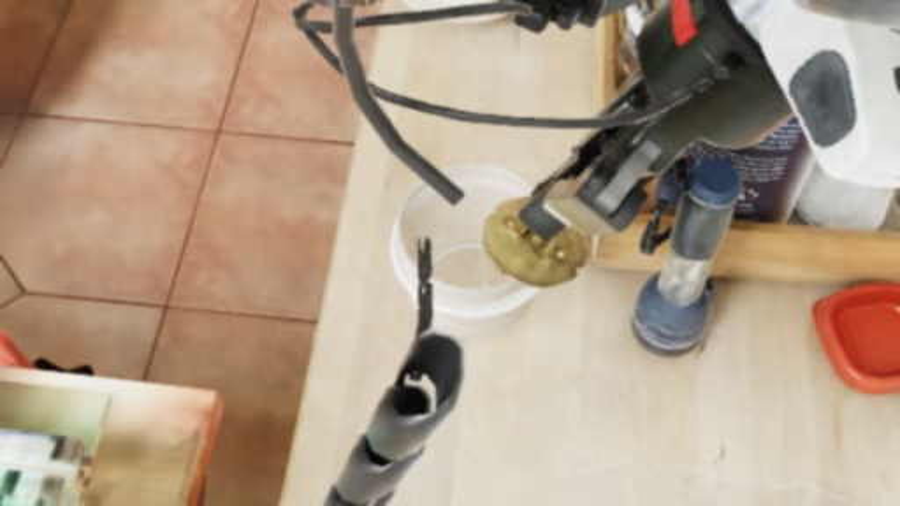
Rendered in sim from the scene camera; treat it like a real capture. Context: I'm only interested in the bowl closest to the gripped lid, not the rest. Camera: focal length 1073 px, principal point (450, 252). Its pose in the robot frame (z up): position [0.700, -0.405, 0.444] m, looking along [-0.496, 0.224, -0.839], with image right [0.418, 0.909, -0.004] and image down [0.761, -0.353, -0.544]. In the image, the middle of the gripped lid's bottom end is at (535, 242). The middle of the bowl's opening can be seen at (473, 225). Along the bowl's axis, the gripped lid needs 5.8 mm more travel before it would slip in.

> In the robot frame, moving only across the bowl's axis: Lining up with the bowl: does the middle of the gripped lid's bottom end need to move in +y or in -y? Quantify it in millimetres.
24 mm -y
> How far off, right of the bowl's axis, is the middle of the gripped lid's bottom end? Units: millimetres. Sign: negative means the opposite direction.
35
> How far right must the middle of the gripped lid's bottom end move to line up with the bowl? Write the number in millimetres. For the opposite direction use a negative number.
-35
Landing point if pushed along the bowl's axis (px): (534, 247)
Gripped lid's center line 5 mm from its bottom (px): (537, 236)
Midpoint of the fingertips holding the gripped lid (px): (540, 216)
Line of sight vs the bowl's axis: 34°
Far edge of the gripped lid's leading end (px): (537, 199)
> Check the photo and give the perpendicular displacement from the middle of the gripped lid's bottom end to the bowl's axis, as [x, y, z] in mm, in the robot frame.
[-27.9, -24.1, 0.0]
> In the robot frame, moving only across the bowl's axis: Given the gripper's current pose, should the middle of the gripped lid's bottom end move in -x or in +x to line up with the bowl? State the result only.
-x
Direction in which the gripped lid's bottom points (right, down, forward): [-0.16, 0.55, 0.82]
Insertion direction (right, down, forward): [0.00, 0.54, 0.84]
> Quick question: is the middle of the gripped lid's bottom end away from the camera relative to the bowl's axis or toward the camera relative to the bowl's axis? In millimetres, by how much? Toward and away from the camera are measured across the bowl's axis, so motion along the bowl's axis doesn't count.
12 mm toward
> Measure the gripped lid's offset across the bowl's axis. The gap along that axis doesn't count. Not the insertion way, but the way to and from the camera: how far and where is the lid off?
12 mm too close to the camera
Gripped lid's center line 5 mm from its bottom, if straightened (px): (535, 237)
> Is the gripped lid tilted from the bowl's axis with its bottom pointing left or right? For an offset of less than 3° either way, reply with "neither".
Left
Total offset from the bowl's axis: 37 mm
